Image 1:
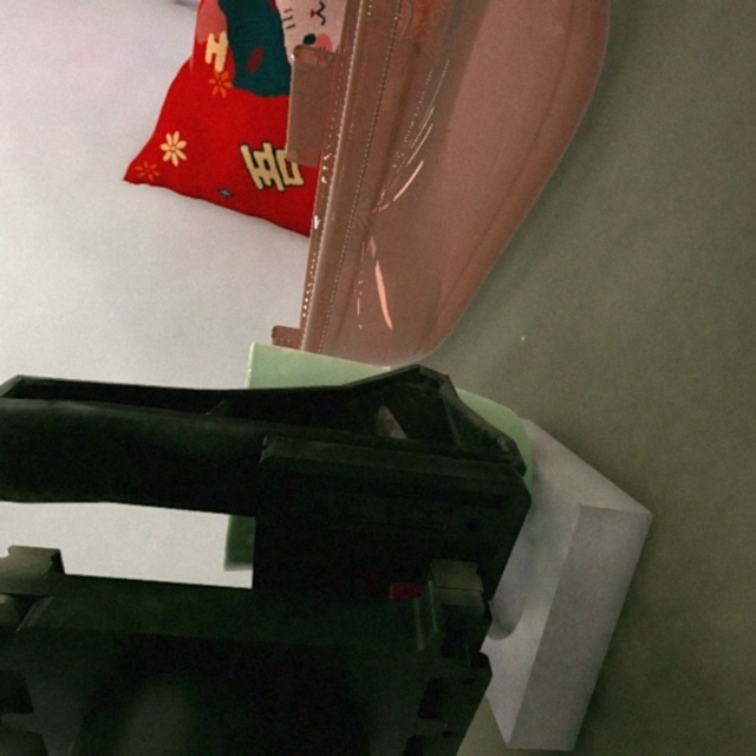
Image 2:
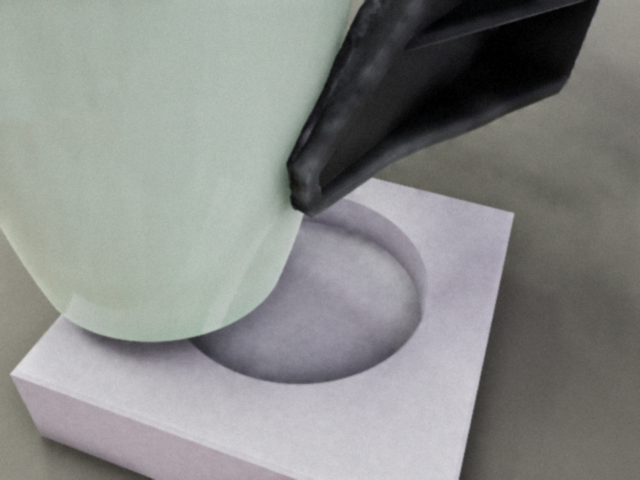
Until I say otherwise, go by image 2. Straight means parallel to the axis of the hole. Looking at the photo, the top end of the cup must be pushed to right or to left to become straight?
left
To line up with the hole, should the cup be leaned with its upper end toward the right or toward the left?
Its upper end should be leaned toward the left.
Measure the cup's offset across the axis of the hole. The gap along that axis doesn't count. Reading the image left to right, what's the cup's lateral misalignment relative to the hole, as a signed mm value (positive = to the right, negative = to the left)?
-30.8 mm
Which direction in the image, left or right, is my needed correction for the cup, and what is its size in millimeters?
Right, 30.8 mm
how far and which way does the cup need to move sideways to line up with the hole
30.8 mm right
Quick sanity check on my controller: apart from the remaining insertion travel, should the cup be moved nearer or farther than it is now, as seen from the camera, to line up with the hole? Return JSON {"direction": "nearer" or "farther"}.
{"direction": "nearer"}
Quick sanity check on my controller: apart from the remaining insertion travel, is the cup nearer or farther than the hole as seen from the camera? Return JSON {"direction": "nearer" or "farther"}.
{"direction": "farther"}
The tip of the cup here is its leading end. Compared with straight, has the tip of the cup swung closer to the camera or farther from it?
closer
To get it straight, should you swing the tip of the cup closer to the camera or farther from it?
farther
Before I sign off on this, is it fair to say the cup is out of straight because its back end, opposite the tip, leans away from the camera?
Yes
